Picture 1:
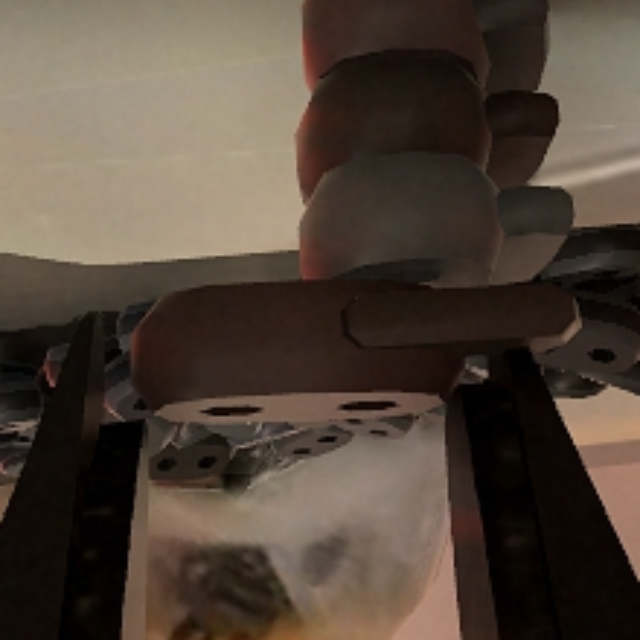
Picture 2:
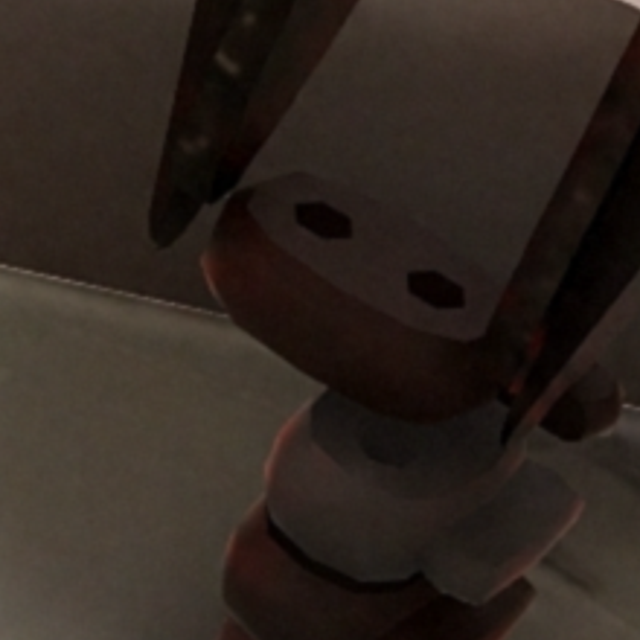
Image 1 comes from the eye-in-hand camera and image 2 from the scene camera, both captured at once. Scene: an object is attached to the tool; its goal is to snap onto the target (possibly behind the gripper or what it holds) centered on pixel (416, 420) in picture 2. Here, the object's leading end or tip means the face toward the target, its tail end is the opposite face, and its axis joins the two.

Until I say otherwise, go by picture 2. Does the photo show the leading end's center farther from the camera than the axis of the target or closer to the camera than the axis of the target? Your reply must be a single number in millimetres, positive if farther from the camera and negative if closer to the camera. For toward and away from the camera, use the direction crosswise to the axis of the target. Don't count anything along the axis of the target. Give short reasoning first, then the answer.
Picture 2: leading end at (343,339), target at (416,420)
Picture 1: leading end at (296,301), target at (402,293)
Let g be the gap along the axis, d the offset away from picture 2's camera, and s the offset to the right in picture 2
s ≈ -6.7 mm
In picture 2 it looks 2.8 mm out along the axis: 0.84 g + 0.55 d + 0.01 s = 2.8
In picture 1 it looks -0.1 mm out along the axis: 0.97 g - 0.22 d - 0.03 s = -0.1
Solving: g = 0.6 mm, d = 4.2 mm
Final answer: 4.2

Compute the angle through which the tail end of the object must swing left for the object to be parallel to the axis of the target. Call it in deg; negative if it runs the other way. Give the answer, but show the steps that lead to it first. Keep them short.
Leading end at (343,339)
10 mm back along its center line: (393,221)
If it were straight, that would be at (397,223)
The difference has a component of 3.8 px left
At about 15.18 px/mm, that's 3.8 / 15.18 = 0.3 mm
Its tail end leans asin(0.3 / 10) = 2° that way, so its leading end points right
Final answer: -2
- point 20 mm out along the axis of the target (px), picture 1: (428,595)
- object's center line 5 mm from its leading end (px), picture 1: (299,375)
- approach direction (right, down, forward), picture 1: [-0.07, -0.93, 0.36]
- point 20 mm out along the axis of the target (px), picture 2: (529,185)
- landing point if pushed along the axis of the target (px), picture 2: (339,346)
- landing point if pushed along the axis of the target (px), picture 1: (296,291)

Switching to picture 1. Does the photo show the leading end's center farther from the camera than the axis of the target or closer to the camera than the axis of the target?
closer

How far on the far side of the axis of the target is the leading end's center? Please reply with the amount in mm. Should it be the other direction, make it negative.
-3.1
